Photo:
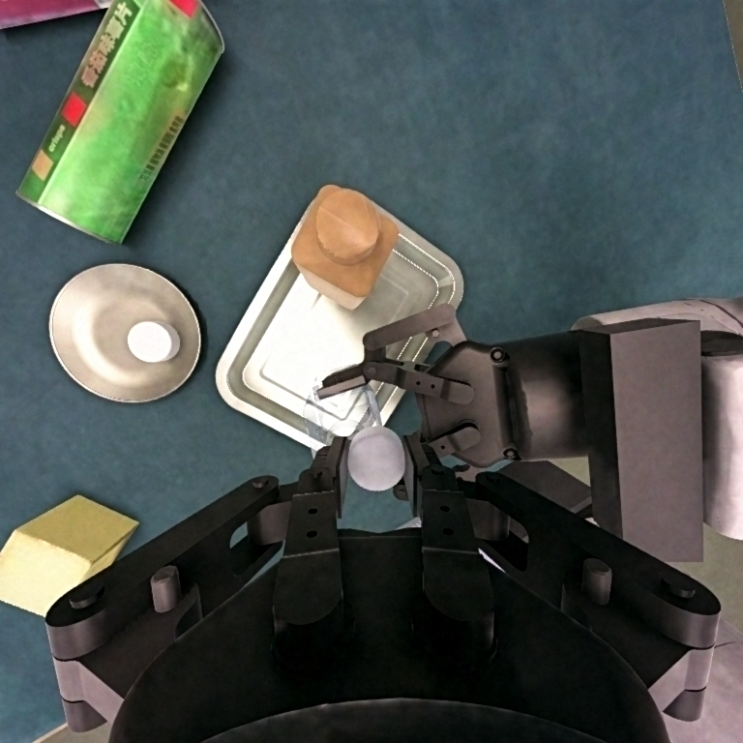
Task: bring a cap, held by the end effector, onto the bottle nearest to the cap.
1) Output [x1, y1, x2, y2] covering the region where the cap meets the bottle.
[250, 350, 450, 550]
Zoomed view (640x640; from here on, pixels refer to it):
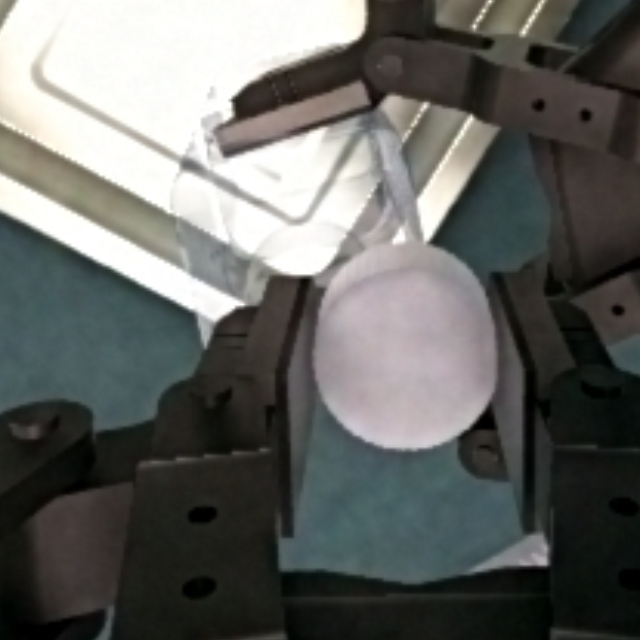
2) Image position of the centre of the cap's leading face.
(405, 325)
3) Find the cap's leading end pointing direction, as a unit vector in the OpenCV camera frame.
[0.00, -0.09, 1.00]
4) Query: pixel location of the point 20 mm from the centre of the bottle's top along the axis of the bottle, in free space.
(314, 318)
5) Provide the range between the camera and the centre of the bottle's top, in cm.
18.6 cm
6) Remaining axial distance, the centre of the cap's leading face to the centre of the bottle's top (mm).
23.1 mm
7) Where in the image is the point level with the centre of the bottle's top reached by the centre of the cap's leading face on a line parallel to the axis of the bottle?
(388, 276)
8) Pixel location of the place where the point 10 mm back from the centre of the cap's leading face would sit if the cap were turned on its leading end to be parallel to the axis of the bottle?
(413, 351)
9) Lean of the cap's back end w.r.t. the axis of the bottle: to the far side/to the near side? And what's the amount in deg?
4° to the near side
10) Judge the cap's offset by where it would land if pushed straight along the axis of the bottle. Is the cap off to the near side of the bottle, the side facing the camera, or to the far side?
far
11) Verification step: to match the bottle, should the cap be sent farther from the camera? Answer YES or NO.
NO
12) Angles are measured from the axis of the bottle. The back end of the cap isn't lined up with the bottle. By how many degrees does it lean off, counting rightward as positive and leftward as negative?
-6°
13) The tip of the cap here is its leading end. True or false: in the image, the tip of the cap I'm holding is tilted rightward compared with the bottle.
True
